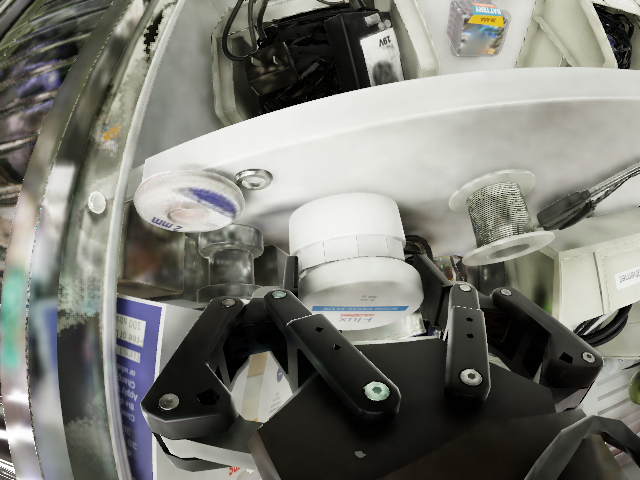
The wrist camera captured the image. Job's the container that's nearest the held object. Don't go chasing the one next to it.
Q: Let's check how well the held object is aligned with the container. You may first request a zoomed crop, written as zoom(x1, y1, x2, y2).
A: zoom(220, 200, 420, 400)
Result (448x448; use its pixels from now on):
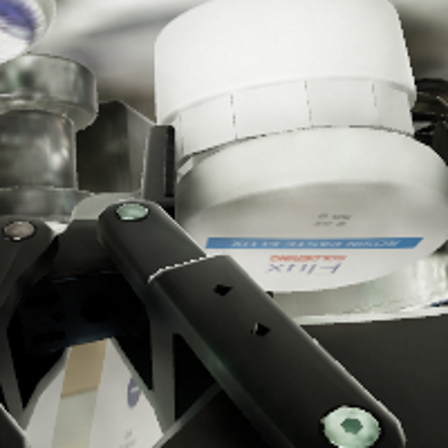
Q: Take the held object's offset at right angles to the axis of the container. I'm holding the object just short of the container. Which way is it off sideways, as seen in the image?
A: Right.
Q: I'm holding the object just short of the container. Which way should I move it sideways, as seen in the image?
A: Left.
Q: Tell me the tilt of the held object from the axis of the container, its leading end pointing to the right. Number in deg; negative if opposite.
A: 1
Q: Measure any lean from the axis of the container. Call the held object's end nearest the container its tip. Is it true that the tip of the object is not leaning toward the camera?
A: Yes
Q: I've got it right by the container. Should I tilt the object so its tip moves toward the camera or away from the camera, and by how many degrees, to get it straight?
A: Tip toward the camera, 16°
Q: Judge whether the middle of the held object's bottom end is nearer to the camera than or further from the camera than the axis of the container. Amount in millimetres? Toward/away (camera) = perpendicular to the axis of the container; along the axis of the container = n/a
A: Unclear from this view: somewhere between 7.0 mm nearer and 4.0 mm further. A closer look or another angle would help.
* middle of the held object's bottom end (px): (310, 197)
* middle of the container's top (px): (293, 160)
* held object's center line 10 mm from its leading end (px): (314, 237)
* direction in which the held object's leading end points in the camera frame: [-0.04, -0.82, 0.57]
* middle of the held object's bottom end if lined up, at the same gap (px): (298, 198)
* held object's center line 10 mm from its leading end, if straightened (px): (315, 240)
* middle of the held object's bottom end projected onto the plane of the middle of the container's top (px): (305, 159)
